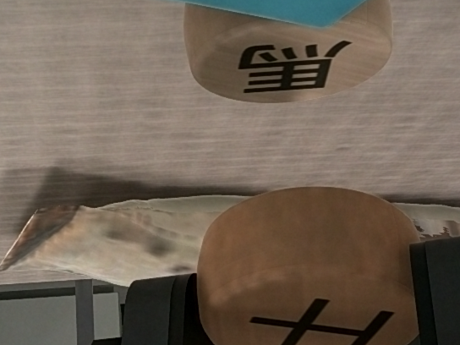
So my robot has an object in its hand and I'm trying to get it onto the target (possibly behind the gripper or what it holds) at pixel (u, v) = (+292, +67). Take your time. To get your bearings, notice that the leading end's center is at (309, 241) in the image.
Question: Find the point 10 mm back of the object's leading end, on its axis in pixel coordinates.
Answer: (313, 323)

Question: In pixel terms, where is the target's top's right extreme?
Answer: (394, 55)

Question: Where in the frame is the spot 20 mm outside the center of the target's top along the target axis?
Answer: (310, 228)

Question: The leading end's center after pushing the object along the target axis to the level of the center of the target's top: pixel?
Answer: (290, 67)

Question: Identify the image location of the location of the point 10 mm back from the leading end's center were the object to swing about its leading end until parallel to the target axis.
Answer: (319, 330)

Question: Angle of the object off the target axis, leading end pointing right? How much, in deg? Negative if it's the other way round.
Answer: +3

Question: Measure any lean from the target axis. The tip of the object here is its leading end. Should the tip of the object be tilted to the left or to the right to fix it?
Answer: The tip should be tilted to the left.

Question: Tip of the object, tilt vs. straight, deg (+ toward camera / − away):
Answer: -17°
